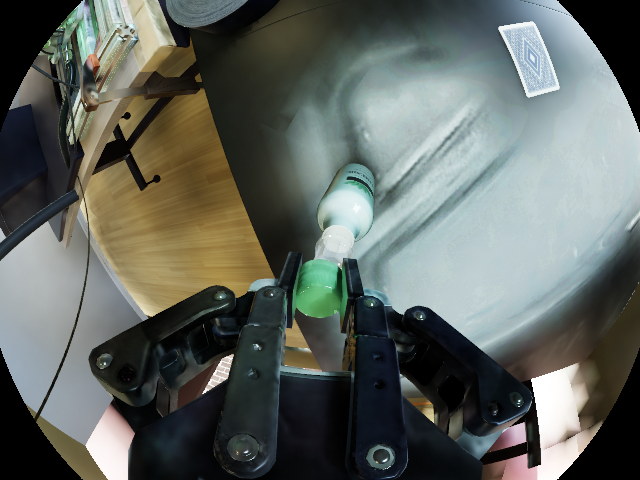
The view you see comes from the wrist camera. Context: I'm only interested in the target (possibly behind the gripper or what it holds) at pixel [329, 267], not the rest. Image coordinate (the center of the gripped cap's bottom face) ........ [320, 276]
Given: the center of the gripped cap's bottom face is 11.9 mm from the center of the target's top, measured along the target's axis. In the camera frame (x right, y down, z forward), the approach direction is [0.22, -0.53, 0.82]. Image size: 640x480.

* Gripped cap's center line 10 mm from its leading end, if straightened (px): [315, 289]
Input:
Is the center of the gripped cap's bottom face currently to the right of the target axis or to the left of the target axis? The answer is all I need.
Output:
Left
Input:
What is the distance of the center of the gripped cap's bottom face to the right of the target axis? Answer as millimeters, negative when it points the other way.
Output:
-3.5
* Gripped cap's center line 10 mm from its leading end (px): [319, 289]
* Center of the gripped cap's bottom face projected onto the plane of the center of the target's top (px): [324, 263]
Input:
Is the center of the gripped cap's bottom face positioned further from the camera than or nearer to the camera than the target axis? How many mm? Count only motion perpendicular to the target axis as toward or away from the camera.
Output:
2.2 mm nearer
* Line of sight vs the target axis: 41.1 degrees
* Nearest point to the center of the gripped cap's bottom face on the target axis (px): [325, 281]
